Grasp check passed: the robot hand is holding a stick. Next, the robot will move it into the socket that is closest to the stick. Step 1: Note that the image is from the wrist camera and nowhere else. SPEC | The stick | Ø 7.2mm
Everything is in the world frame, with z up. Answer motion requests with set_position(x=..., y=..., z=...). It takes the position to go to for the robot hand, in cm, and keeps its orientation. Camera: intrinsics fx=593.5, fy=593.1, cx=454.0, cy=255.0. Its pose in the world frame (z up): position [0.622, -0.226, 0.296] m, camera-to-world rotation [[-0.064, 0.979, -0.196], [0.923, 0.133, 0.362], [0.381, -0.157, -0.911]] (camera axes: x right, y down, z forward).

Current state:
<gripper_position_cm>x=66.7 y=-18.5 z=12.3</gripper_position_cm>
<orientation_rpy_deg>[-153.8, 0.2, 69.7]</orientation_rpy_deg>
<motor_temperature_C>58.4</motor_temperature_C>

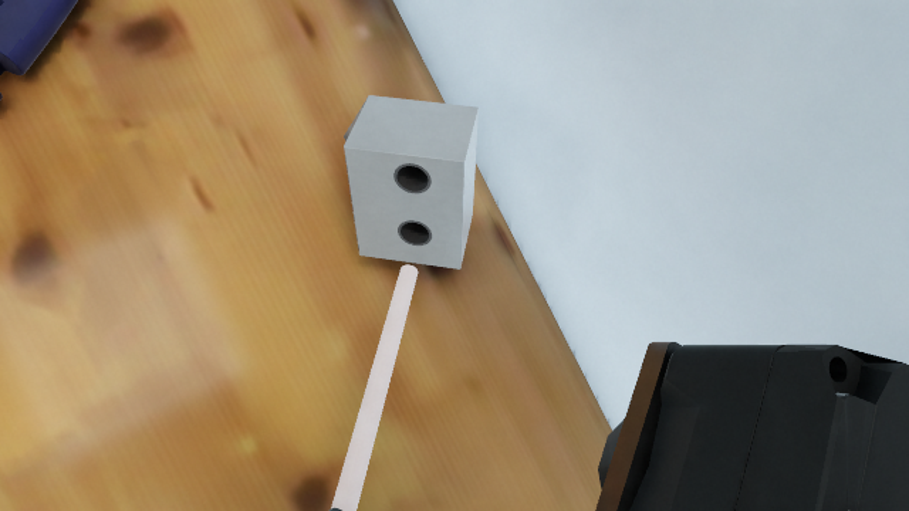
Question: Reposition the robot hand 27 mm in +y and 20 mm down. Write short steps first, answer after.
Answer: Now at x=66.7 y=-18.5 z=12.3
Move by x=0.0 y=2.7 z=-2.0
x: 66.7 + 0.0 = 66.7
y: -18.5 + 2.7 = -15.8
z: 12.3 - 2.0 = 10.3
Final answer: set_position(x=66.7, y=-15.8, z=10.3)
